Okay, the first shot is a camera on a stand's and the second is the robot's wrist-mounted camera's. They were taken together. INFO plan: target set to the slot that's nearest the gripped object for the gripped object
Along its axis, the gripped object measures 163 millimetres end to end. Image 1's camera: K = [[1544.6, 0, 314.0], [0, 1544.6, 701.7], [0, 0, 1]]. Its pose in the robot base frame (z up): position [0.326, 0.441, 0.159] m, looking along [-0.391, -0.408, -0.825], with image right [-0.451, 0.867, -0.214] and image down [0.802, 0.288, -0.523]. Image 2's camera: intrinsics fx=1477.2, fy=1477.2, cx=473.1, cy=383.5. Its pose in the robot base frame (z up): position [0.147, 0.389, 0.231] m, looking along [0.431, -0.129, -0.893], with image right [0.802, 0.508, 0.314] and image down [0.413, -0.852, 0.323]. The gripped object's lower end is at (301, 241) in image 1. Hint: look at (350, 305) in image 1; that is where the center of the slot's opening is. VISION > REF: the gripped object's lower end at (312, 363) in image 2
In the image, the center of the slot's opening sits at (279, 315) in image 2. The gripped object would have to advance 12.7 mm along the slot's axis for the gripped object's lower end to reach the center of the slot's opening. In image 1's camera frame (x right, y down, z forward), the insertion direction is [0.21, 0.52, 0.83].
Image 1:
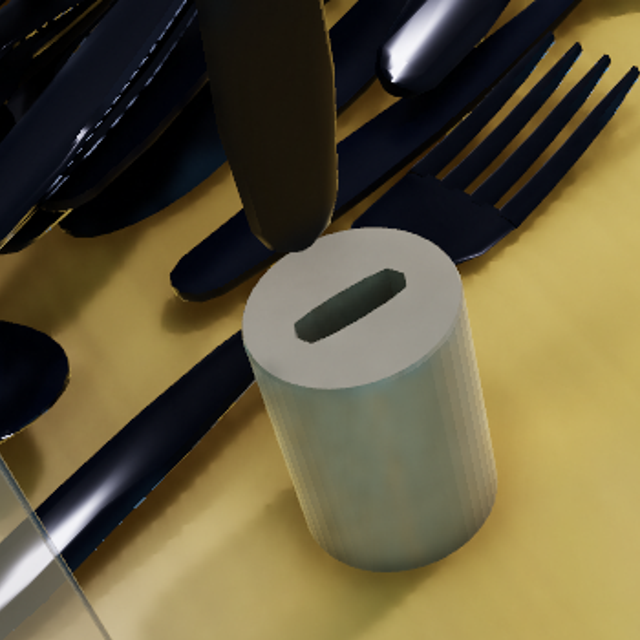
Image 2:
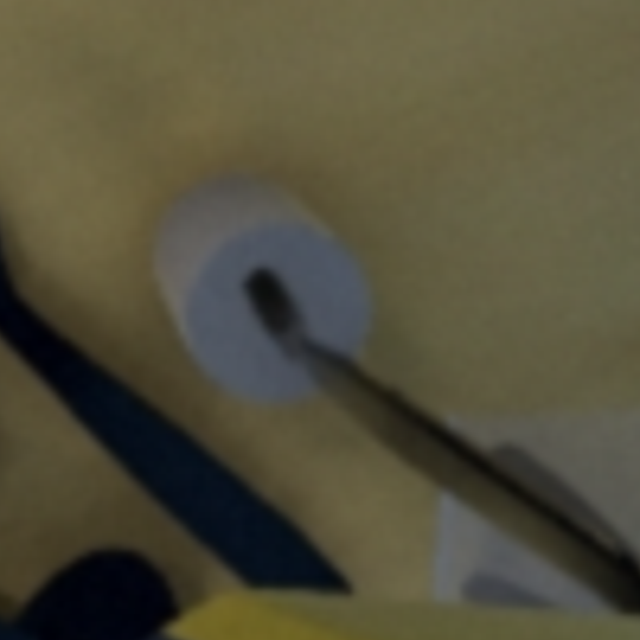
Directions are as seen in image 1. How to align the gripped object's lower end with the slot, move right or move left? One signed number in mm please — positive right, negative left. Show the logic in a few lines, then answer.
Leading end at (301, 241), slot at (350, 305)
Gap along the axis ≈ 12.7 mm
Pushed straight in, it lands at (324, 322)
Its miss has a component of 28.7 px left
Scale that way ≈ 8.31 px/mm
Offset = 28.7 / 8.31 = 3.5 mm
Answer: 3.5
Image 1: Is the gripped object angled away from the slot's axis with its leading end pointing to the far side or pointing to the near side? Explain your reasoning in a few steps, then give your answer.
If it were straight, the gripped object would be seen about 50° from end-on
It's seen about 44° from end-on
Its back end leans 50 - 44 = 6° to the near side, so its leading end points to the far side
Answer: Far side
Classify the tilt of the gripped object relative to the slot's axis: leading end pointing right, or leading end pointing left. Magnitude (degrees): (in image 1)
Left, 3°
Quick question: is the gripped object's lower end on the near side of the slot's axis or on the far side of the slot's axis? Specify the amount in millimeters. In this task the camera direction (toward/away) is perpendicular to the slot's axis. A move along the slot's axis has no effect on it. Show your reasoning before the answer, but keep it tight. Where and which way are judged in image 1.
Image 1: leading end at (301, 241), slot at (350, 305)
Image 2: leading end at (312, 363), slot at (279, 315)
Let g be the gap along the axis, d the offset away from image 1's camera, and s the offset to the right in image 1
s ≈ -3.5 mm
In image 1 it looks 8.3 mm out along the axis: 0.74 g + 0.67 d + 0.01 s = 8.3
In image 2 it looks -0.1 mm across the axis (right is positive): -0.91 d + 0.42 s = -0.1
Solving: g = 12.6 mm, d = -1.5 mm
Answer: Near side, 1.5 mm
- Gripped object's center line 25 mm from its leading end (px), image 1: (265, 62)
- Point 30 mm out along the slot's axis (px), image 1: (294, 95)
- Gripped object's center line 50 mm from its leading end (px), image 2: (456, 470)
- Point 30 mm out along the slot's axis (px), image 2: (326, 382)
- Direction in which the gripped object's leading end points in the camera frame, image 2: [-0.41, -0.24, 0.88]
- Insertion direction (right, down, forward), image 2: [-0.31, -0.32, 0.89]
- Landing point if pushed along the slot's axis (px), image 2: (293, 335)
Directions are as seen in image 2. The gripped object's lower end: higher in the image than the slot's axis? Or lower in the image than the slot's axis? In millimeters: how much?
Lower, 3.3 mm
